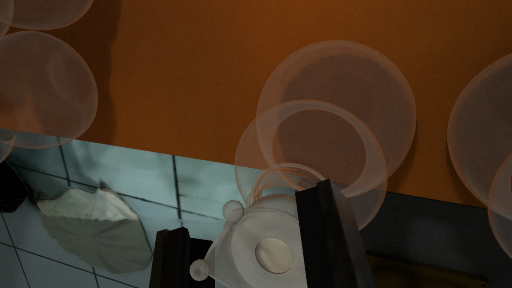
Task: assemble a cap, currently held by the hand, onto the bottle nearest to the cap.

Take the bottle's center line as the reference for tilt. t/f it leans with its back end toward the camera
true
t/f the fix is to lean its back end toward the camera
false
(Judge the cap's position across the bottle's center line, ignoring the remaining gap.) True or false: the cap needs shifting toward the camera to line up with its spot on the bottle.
True
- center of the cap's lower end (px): (284, 238)
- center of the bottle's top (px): (285, 220)
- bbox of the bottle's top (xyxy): [246, 183, 328, 254]
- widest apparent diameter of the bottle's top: 87 px
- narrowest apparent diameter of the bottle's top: 66 px
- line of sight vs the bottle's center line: 42°
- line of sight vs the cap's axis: 30°
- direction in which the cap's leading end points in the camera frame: [0.34, -0.20, 0.92]
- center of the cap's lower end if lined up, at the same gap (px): (279, 232)
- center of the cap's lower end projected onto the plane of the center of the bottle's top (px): (290, 226)
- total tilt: 15°
